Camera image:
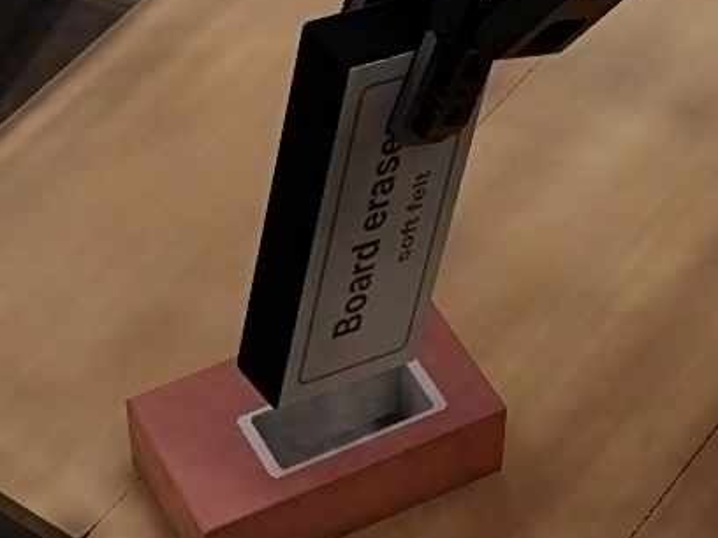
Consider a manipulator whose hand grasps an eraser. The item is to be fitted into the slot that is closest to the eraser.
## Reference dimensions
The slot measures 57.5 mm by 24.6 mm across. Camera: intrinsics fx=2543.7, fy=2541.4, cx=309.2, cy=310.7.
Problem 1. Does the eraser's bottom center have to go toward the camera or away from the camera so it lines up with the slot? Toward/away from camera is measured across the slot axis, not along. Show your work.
Bottom at (326, 364), slot at (342, 412)
Gap along the axis ≈ 35.6 mm
Pushed straight in, it lands at (327, 431)
Its miss has a component of 18.5 px toward the camera
Scale that way ≈ 2.39 px/mm
Offset = 18.5 / 2.39 = 7.7 mm
Answer: away
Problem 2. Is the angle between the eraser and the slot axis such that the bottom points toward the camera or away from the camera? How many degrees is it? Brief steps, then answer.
If it were straight, the eraser would be seen about 39° from end-on
It's seen about 48° from end-on
Its tail end leans 48 - 39 = 9° away from the camera, so its bottom points toward the camera
Answer: 9 degrees toward
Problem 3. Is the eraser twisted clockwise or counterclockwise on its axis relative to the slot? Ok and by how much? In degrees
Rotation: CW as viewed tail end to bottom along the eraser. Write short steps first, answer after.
Across its bottom, its midline runs from (254, 389) to (396, 340)
Matched to the slot, that would run from (249, 382) to (401, 346)
So it's rolled about 7° counterclockwise
Answer: 7 degrees counterclockwise
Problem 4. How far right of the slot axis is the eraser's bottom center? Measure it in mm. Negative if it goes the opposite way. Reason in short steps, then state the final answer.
Bottom at (326, 364), slot at (342, 412)
Gap along the axis ≈ 35.6 mm
Pushed straight in, it lands at (327, 431)
Its miss has a component of 15.4 px left
Scale that way ≈ 3.0 px/mm
Offset = 15.4 / 3.0 = 5.1 mm
Answer: -5.1
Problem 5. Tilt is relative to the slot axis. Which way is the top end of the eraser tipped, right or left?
It's tipped right.
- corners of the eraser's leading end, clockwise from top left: (234, 366), (375, 318), (417, 362), (274, 413)
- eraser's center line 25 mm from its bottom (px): (339, 306)
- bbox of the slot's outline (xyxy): [248, 356, 435, 471]
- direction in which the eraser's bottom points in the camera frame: [-0.16, 0.74, 0.65]
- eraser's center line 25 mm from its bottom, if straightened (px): (326, 314)
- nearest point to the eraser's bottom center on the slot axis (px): (342, 345)
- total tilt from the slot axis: 13 degrees
